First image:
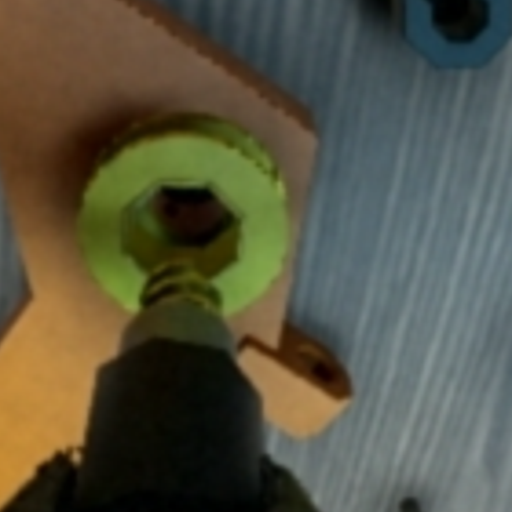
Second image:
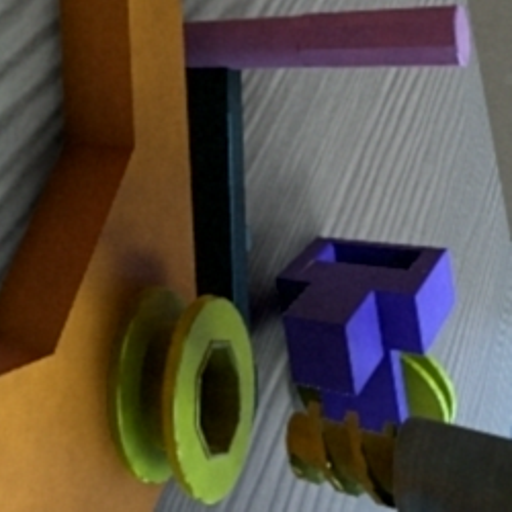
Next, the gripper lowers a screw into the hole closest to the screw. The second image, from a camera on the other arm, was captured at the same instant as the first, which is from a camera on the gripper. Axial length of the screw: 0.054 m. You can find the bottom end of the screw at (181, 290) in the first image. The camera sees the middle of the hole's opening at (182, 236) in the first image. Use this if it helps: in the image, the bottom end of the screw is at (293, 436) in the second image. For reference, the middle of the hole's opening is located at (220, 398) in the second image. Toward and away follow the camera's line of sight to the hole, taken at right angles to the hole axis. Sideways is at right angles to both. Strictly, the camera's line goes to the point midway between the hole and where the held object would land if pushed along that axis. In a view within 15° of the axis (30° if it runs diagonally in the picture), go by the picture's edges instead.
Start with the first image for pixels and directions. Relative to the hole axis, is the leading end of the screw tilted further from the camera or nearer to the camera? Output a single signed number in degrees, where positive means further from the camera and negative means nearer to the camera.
-1
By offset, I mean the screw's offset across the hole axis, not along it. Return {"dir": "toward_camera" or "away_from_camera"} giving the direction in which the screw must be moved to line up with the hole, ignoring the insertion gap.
{"dir": "toward_camera"}
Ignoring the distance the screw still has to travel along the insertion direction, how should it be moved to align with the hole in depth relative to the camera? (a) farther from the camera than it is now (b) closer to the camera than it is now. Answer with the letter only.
b
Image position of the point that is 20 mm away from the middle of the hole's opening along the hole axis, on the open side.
(176, 301)
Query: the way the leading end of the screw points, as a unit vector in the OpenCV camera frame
[0.03, -0.54, 0.84]
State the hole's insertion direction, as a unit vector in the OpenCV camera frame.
[0.04, -0.52, 0.85]
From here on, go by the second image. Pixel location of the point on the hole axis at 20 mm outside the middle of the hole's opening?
(360, 434)
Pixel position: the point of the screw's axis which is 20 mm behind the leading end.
(454, 483)
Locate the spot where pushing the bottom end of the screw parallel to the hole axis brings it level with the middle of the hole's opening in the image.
(215, 414)
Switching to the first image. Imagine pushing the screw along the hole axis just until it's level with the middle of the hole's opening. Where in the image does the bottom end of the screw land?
(185, 253)
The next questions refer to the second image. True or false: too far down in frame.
True
